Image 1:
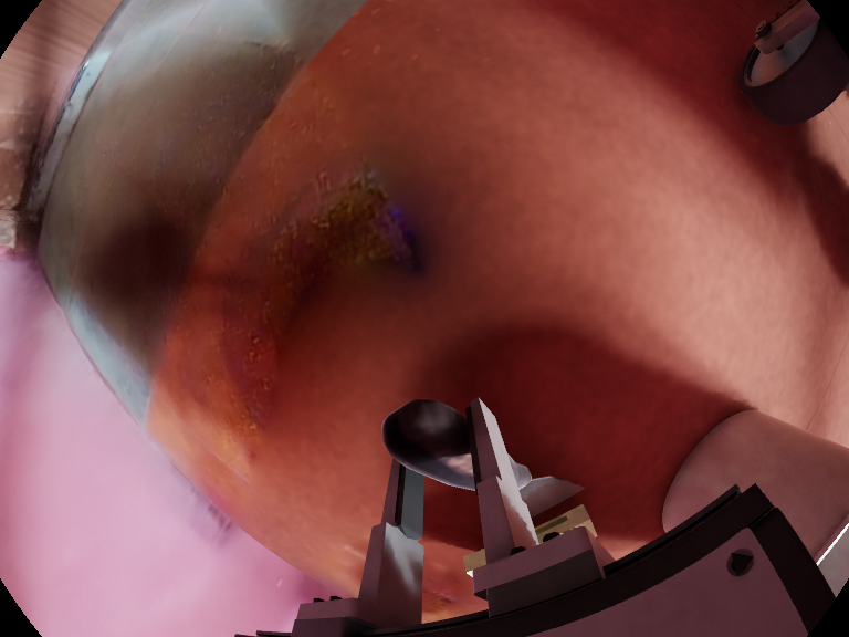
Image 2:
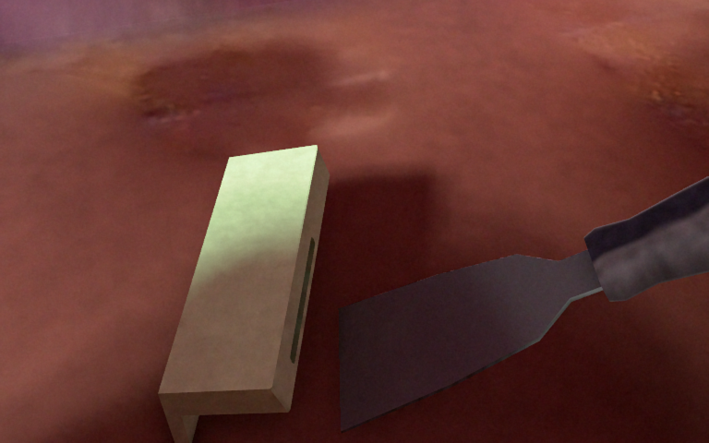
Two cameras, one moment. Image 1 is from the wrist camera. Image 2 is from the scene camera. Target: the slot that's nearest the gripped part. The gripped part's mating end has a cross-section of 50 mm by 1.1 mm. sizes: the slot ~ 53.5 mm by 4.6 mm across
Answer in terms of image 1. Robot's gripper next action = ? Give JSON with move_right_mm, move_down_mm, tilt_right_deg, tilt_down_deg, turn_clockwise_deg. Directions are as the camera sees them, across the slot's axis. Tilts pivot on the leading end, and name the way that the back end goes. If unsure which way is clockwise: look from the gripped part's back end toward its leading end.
{"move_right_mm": -23.3, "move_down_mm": 10.9, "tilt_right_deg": 8, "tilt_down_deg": -17, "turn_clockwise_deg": -1}
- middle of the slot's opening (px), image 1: (537, 531)
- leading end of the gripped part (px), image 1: (557, 503)
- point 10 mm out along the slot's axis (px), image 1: (534, 527)
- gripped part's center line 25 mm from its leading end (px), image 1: (548, 499)
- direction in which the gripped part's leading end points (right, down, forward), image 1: [0.59, 0.57, 0.58]
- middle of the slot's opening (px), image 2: (303, 296)
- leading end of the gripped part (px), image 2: (340, 366)
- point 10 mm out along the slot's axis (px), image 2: (329, 294)
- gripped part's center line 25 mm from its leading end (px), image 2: (403, 342)
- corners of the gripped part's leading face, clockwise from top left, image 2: (338, 308), (339, 310), (342, 432), (340, 431)
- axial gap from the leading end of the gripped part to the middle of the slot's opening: 14 mm
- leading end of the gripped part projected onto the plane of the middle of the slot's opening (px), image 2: (301, 368)
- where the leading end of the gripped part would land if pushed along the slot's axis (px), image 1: (561, 510)

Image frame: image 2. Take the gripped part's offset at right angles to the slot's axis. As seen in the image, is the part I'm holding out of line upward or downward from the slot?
downward

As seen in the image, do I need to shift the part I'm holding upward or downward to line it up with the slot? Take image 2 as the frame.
upward
